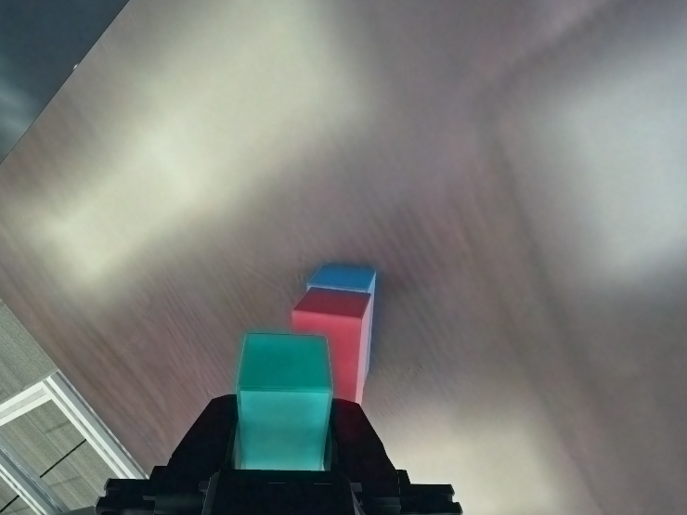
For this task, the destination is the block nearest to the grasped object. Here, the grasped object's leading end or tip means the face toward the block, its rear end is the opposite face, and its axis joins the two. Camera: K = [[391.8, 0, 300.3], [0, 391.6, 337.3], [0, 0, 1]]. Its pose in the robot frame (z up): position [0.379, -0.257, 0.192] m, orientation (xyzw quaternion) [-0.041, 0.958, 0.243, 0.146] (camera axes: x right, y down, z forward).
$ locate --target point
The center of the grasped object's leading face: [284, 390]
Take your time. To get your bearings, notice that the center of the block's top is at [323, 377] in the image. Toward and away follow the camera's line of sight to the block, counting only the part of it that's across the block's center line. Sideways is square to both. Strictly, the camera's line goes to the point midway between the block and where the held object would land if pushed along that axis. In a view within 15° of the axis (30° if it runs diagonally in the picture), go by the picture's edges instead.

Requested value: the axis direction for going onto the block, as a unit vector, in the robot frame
[0.00, 0.00, -1.00]

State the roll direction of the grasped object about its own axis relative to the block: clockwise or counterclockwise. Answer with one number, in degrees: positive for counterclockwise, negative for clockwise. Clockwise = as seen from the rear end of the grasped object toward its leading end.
-4

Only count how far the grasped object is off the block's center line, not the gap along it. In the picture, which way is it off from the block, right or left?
left

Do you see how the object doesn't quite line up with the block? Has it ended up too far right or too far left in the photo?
It's ended up too far left.

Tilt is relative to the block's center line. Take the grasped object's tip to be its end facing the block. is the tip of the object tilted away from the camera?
no

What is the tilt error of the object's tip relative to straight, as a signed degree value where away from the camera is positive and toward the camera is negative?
-3°

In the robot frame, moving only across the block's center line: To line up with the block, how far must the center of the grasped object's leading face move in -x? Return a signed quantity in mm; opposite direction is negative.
12.5

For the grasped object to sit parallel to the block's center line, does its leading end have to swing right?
yes

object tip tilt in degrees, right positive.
-21

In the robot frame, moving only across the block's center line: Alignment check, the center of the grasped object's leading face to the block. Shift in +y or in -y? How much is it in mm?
0.5 mm +y

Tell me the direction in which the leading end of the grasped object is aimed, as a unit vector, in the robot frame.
[0.31, -0.18, -0.93]

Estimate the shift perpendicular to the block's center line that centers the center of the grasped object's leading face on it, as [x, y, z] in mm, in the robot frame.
[-12.5, 0.5, 0.0]

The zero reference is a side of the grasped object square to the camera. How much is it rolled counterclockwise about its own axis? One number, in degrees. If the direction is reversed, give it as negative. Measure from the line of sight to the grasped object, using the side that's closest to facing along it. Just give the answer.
0
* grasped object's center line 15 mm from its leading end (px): [283, 419]
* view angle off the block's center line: 36°
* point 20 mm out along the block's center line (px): [310, 405]
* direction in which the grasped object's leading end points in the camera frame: [-0.01, -0.63, 0.78]
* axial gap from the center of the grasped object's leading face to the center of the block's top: 14.6 mm
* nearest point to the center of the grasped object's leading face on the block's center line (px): [314, 397]
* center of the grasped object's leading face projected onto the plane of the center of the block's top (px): [296, 371]
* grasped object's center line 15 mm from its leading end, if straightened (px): [271, 413]
